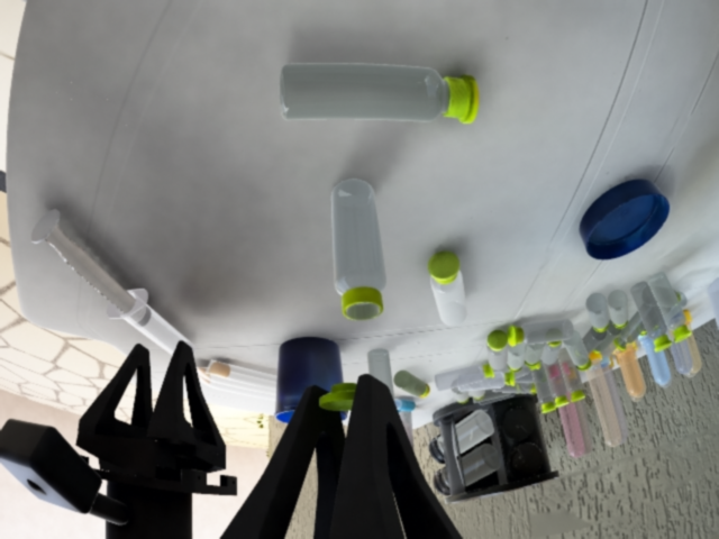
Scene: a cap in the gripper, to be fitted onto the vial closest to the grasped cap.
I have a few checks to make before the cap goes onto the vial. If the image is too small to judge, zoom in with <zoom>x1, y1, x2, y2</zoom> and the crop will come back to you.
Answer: <zoom>250, 260, 410, 420</zoom>
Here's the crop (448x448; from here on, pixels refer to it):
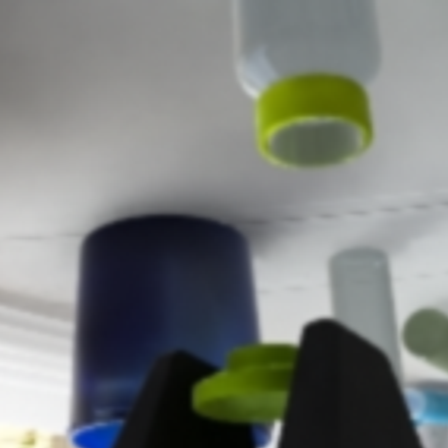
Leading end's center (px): (268, 353)
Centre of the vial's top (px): (315, 143)
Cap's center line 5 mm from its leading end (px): (270, 395)
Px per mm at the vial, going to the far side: 3.9
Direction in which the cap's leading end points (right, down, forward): [-0.07, -0.84, 0.54]
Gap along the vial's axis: 25 mm
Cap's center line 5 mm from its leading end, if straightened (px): (270, 395)
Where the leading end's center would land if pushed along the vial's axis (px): (255, 161)
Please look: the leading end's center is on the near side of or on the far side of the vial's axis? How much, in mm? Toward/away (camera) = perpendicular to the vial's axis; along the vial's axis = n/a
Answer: Far side, 3 mm
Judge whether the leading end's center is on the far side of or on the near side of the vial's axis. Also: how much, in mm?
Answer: Far side, 3 mm
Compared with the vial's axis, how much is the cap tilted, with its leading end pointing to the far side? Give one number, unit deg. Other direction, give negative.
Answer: -2
